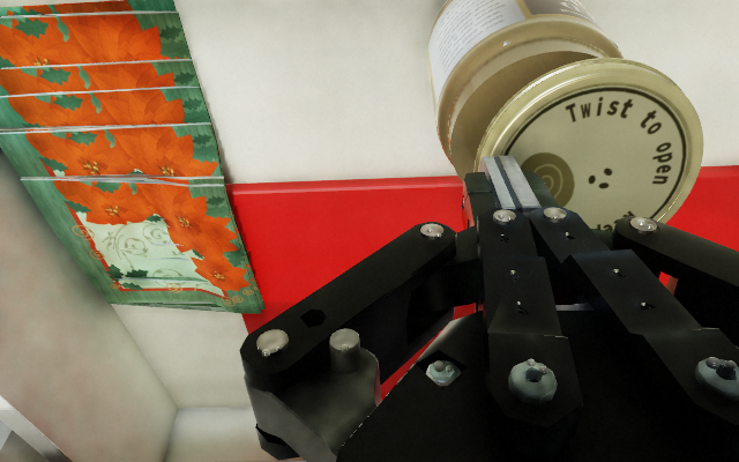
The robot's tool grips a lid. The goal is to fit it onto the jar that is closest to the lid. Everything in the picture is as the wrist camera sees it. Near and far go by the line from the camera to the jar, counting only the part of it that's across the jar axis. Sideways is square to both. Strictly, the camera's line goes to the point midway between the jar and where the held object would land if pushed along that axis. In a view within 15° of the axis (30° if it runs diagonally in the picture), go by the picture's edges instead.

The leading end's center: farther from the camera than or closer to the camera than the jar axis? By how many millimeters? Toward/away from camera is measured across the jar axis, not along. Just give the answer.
6 mm farther
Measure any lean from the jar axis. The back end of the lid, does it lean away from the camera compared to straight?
No
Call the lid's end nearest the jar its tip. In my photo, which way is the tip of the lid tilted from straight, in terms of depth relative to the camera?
Away from the camera
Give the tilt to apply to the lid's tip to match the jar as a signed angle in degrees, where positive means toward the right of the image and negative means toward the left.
+5°
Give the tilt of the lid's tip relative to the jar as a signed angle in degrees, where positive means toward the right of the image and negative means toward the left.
-5°
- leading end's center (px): (580, 166)
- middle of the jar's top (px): (541, 139)
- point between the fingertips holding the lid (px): (493, 184)
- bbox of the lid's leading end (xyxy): [473, 57, 693, 252]
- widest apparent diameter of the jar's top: 196 px
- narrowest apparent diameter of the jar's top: 147 px
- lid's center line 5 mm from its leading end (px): (585, 172)
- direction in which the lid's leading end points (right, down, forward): [0.02, -0.55, 0.84]
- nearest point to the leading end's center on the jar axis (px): (552, 163)
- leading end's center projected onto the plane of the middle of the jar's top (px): (568, 141)
